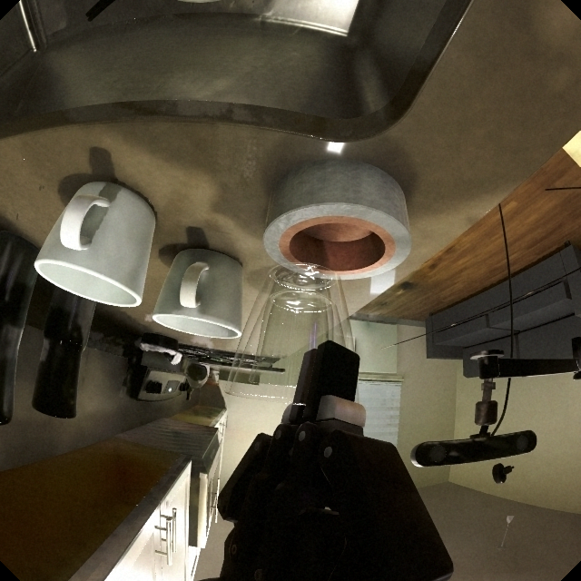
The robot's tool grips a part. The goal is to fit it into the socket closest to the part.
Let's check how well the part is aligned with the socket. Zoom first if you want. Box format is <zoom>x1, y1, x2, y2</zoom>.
<zoom>170, 150, 480, 460</zoom>
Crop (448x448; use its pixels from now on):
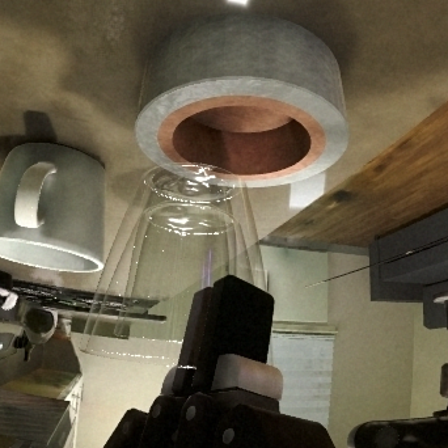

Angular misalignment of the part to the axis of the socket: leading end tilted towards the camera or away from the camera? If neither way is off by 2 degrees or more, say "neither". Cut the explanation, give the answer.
neither

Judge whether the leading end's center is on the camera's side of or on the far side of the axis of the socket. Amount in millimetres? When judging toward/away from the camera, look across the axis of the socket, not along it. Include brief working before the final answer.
Leading end at (193, 184), socket at (241, 145)
Gap along the axis ≈ 15.0 mm
Pushed straight in, it lands at (195, 153)
Its miss has a component of 10.8 px away from the camera
Scale that way ≈ 1.09 px/mm
Offset = 10.8 / 1.09 = 9.9 mm
Answer: 9.9 mm to the far side
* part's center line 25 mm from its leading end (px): (188, 239)
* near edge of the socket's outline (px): (247, 105)
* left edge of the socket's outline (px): (172, 141)
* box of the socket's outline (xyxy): [172, 105, 310, 175]
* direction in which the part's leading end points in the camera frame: [0.09, -0.93, 0.35]
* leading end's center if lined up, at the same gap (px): (240, 177)
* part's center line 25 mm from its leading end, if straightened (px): (188, 239)
